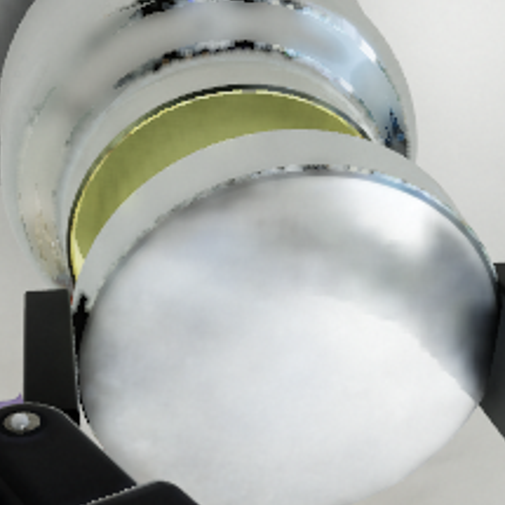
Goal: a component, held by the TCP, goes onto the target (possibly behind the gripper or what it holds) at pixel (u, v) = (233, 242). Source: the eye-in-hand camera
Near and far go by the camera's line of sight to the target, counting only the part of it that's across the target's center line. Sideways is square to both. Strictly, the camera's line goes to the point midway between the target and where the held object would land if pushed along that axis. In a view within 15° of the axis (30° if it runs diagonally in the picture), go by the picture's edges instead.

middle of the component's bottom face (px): (273, 316)
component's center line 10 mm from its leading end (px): (287, 352)
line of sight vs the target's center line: 32°
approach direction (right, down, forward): [-0.07, -0.53, 0.85]
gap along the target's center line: 20.9 mm
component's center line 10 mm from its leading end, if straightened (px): (287, 354)
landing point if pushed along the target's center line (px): (249, 248)
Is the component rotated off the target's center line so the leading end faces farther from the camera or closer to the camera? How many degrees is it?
farther, 1°
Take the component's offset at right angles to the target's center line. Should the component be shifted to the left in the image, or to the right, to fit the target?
It should be shifted to the left.
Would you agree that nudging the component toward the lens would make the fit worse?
No
